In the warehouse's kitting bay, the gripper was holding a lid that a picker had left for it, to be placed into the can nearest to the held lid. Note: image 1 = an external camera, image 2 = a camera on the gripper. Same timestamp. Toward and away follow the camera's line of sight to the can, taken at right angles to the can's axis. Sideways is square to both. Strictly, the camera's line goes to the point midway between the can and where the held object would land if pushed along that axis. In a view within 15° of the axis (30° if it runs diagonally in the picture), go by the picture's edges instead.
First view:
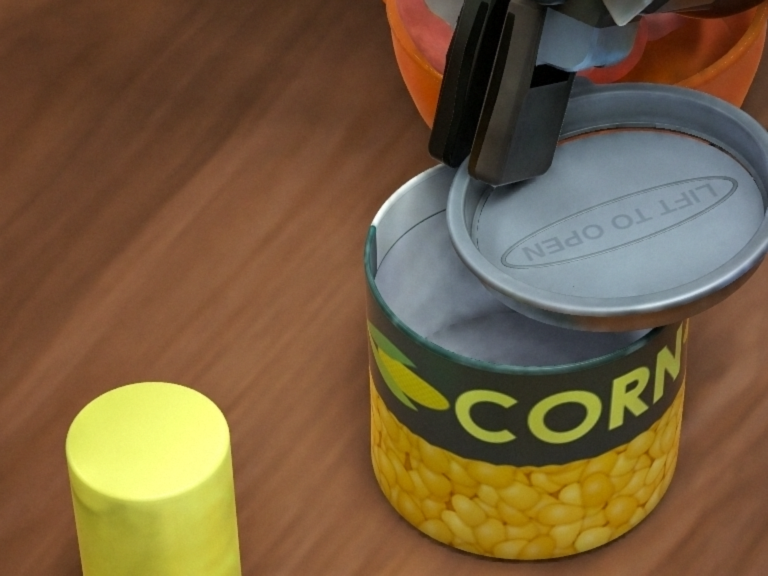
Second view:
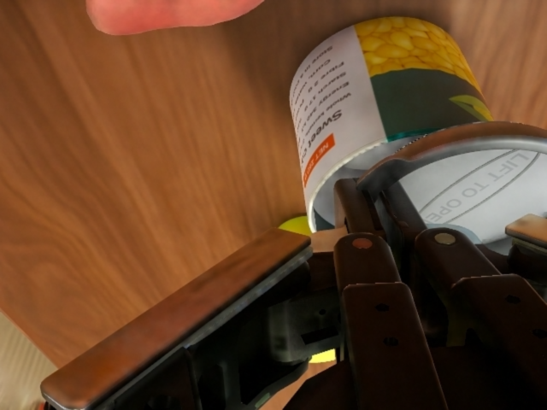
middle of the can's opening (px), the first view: (528, 254)
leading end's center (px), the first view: (620, 228)
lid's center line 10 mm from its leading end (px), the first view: (615, 189)
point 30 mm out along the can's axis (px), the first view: (530, 137)
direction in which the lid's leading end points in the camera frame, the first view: [0.14, 0.74, 0.66]
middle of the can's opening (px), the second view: (411, 205)
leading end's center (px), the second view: (467, 190)
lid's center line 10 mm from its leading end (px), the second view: (473, 218)
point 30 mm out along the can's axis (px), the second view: (436, 288)
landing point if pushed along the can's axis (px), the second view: (462, 177)
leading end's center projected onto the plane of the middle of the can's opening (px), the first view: (619, 248)

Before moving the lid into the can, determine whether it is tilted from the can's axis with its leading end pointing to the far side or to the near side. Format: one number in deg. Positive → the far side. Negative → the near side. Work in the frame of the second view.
-1

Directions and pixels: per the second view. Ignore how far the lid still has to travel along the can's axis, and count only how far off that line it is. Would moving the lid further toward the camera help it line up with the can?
No

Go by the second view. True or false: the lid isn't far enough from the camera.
True

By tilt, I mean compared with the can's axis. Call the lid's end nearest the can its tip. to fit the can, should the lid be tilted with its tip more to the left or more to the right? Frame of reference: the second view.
left

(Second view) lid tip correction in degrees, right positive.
-7

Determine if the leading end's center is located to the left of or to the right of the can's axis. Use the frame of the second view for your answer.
right

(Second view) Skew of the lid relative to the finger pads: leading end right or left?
right
